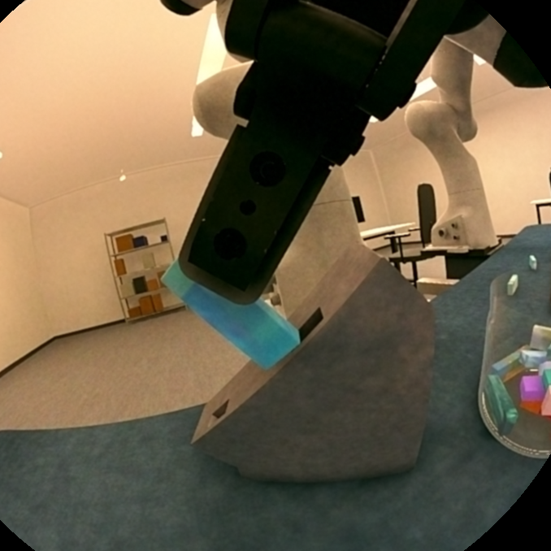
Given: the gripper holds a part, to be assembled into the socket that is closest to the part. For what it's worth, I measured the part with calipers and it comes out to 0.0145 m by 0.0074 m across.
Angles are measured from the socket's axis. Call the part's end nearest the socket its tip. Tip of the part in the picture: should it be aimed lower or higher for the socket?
higher
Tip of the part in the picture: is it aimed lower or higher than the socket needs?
lower
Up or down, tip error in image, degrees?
Down 6.7°
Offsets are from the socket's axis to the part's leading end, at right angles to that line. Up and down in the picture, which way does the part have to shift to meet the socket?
Up
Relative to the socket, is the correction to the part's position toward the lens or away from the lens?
Away from the lens
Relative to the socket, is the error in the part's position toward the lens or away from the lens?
Toward the lens
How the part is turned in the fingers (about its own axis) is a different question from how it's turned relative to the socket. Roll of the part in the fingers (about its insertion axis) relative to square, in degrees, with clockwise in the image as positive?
-4.0°
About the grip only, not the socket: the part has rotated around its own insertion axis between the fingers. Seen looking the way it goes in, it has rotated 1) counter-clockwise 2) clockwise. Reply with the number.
1
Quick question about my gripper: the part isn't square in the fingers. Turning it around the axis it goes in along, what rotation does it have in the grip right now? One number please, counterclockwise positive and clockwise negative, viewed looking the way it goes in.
4.0°
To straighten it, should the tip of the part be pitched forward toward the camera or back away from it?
The tip should be pitched forward toward the camera.
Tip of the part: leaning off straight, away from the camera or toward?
Away
